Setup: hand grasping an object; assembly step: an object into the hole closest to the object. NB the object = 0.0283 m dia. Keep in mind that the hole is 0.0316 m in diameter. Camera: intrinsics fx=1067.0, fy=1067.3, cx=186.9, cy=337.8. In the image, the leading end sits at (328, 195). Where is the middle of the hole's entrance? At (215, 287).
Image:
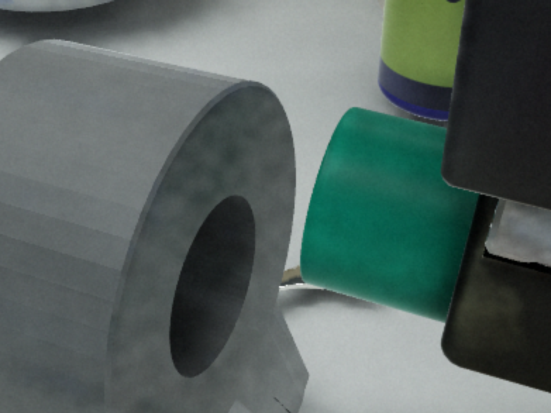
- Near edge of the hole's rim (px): (177, 282)
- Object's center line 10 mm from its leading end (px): (390, 212)
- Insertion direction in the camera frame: [-0.88, -0.28, 0.38]
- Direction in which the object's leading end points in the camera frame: [-0.92, -0.29, 0.27]
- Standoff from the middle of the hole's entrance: 16 mm
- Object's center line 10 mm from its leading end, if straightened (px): (389, 211)
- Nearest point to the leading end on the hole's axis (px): (302, 313)
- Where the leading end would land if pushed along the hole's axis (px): (237, 172)

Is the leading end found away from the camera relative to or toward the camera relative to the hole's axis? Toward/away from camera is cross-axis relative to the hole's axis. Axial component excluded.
Toward

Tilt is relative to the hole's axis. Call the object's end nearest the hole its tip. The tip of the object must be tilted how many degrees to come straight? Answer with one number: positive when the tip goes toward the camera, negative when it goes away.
-7°
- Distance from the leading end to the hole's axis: 20 mm
